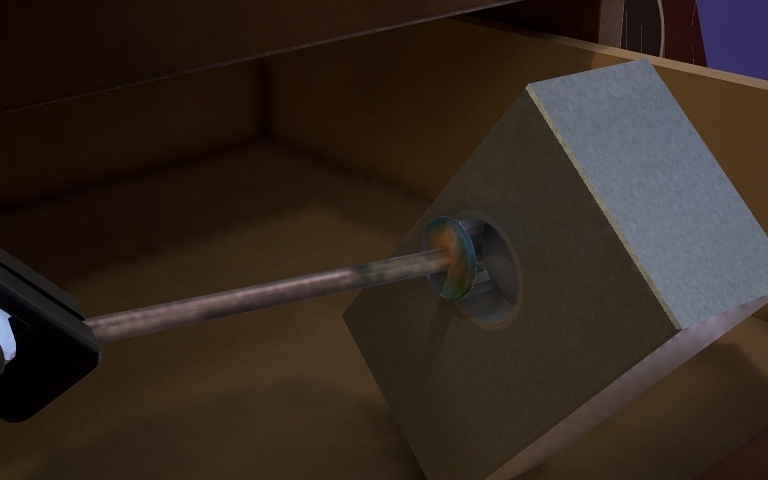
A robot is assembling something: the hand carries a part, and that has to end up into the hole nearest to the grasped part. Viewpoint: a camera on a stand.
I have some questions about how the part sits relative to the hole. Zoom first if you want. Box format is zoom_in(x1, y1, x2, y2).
zoom_in(100, 20, 550, 470)
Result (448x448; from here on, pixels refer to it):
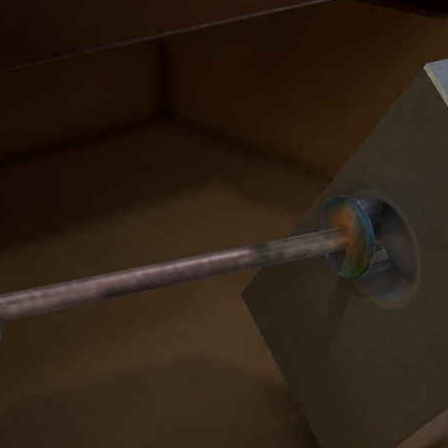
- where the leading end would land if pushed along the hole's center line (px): (361, 233)
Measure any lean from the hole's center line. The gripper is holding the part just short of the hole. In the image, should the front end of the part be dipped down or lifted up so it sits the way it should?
up
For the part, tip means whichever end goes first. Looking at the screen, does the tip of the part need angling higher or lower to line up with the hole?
Higher
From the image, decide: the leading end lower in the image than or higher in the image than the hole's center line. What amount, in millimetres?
higher, 5 mm
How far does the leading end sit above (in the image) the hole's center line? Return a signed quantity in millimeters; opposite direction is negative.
+5
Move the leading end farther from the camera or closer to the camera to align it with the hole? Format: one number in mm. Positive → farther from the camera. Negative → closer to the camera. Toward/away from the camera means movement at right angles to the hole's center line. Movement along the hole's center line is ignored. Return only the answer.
-4
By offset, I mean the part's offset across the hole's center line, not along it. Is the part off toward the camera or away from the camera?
away from the camera
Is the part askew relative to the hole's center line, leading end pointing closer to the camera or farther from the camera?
closer
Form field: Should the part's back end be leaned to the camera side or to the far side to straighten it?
The back end should be leaned 2° to the camera side.
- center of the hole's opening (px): (378, 249)
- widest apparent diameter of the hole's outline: 109 px
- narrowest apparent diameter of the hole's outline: 67 px
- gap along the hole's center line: 3 mm
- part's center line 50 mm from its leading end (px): (150, 277)
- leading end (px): (350, 236)
